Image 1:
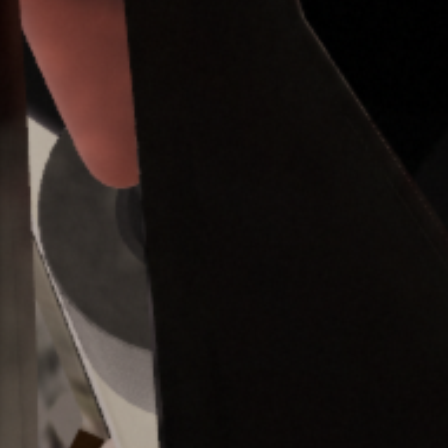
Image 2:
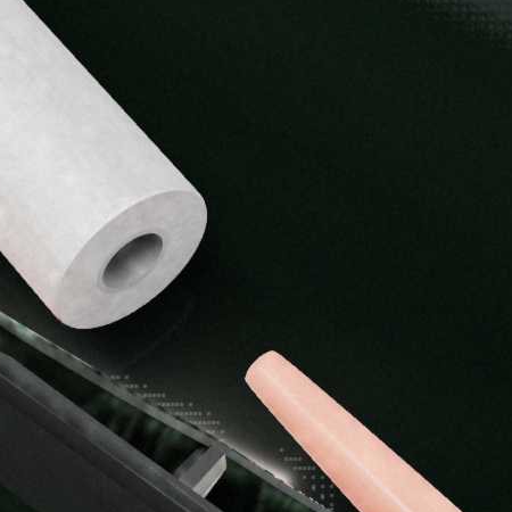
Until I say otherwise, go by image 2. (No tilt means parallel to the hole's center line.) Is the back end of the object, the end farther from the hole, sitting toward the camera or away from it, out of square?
Away from it
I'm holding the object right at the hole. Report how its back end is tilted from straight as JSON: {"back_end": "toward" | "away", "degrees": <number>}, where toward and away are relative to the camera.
{"back_end": "away", "degrees": 4.1}
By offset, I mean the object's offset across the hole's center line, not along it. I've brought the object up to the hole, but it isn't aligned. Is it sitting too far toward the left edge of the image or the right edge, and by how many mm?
The right edge, 3.9 mm
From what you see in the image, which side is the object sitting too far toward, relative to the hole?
The right
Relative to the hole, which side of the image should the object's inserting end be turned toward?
Right
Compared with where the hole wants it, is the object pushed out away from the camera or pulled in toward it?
Pulled in
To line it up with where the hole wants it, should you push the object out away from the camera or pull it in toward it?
Push out
